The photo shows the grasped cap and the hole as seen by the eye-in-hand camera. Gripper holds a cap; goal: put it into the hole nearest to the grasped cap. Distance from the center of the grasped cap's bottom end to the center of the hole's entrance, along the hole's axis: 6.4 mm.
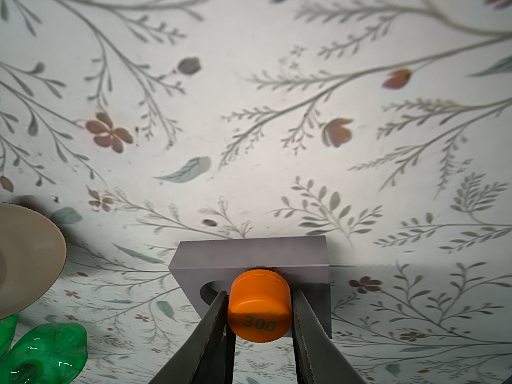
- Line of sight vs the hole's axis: 62 degrees
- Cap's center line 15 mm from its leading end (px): (259, 318)
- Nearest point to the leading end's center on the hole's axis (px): (227, 308)
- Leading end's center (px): (260, 292)
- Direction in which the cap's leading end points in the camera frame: [0.03, -0.39, 0.92]

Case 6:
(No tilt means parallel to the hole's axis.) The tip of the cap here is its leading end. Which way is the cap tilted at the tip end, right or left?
Left

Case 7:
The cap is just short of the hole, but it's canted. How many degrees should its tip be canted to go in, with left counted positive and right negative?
-3°
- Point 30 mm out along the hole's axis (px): (217, 355)
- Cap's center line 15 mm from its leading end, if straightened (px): (256, 322)

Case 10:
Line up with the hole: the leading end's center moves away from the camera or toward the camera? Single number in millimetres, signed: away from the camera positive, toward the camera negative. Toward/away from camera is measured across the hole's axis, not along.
23.1

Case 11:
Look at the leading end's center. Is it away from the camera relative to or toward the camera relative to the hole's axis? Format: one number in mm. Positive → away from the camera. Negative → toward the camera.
-23.1
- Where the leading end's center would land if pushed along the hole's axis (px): (261, 281)
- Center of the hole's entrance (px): (229, 298)

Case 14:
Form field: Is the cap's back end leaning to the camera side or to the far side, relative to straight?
The back end leans 14° to the camera side.

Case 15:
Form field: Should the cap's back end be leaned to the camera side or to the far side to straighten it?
The back end should be leaned 14° to the far side.
